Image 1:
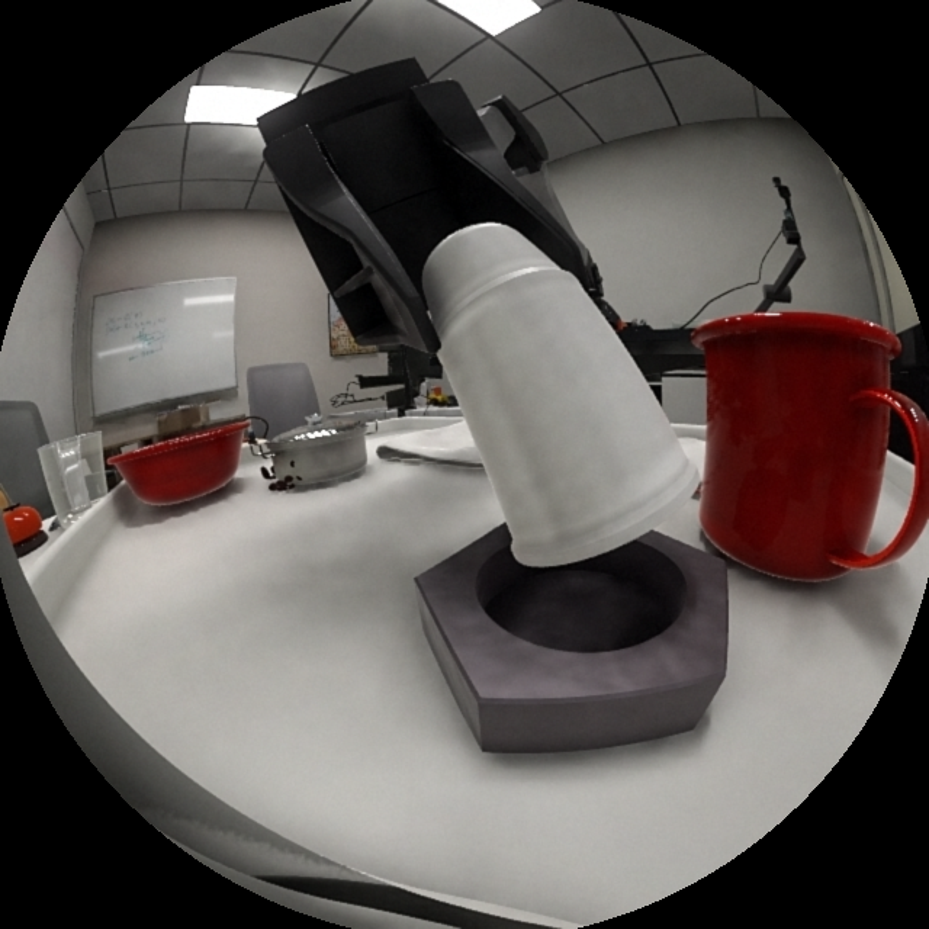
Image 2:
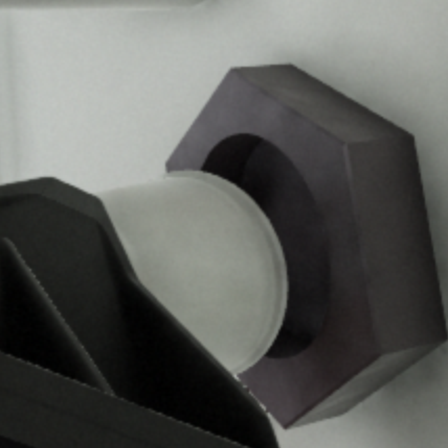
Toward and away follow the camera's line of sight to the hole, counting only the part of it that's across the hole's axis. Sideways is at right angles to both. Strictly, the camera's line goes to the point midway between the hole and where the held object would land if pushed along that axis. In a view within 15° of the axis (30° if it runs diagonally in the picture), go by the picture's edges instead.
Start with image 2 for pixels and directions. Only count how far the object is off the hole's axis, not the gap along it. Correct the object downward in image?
No
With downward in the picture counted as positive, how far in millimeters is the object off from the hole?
+4.0 mm
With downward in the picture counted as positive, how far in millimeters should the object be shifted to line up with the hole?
-4.0 mm
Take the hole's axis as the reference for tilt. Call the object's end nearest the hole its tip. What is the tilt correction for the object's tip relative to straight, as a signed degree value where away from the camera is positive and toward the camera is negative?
-26°
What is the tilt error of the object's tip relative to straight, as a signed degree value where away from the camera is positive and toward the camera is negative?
+26°
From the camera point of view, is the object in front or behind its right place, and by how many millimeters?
Behind, 3.7 mm
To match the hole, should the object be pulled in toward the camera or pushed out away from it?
Pulled in
